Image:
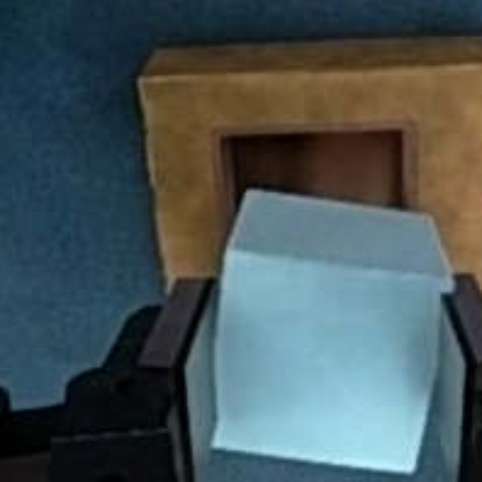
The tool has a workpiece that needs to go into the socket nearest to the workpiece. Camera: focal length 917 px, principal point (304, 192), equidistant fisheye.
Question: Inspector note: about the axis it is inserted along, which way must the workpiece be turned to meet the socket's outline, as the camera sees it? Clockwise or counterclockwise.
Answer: counterclockwise

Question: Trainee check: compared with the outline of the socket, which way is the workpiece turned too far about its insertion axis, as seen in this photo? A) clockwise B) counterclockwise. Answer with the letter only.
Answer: A

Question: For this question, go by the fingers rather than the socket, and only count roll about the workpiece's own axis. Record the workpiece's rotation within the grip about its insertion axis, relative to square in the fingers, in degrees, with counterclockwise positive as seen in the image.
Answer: -9°

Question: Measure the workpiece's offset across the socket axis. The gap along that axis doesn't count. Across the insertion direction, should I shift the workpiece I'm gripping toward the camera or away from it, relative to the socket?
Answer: I should shift it toward the camera.

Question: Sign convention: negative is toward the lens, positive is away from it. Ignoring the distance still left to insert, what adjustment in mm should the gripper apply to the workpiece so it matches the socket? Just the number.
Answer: -8

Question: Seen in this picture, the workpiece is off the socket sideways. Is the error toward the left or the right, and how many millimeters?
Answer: Toward the right, 2 mm

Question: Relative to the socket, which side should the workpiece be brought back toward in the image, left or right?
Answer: Left

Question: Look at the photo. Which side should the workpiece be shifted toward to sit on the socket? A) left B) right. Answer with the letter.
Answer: A

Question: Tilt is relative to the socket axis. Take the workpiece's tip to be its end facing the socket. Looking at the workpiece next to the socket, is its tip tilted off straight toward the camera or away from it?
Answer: Its tip is tilted off away from the camera.

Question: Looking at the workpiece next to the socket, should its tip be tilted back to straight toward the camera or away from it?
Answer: Its tip should be tilted back toward the camera.

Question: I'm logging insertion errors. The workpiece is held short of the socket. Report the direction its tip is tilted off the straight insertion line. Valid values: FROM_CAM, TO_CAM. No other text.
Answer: FROM_CAM
